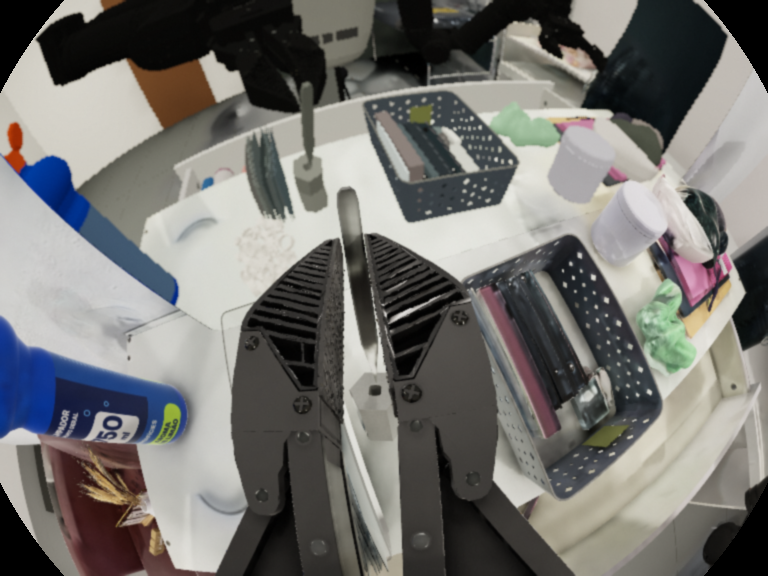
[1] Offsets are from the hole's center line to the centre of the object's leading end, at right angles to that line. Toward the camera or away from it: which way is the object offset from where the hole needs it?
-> Away
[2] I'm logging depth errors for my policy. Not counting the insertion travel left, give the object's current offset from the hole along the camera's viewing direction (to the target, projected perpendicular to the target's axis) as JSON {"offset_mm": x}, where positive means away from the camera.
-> {"offset_mm": 2.4}
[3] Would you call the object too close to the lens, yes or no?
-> No
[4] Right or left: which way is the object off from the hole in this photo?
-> It's off to the right.
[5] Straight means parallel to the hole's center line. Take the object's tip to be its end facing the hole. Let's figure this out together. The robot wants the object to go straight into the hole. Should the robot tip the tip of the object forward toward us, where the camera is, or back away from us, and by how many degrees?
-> Forward toward us, 1.7 degrees.
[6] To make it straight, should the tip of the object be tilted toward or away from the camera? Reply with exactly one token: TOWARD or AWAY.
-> TOWARD
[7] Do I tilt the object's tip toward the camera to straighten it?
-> Yes.
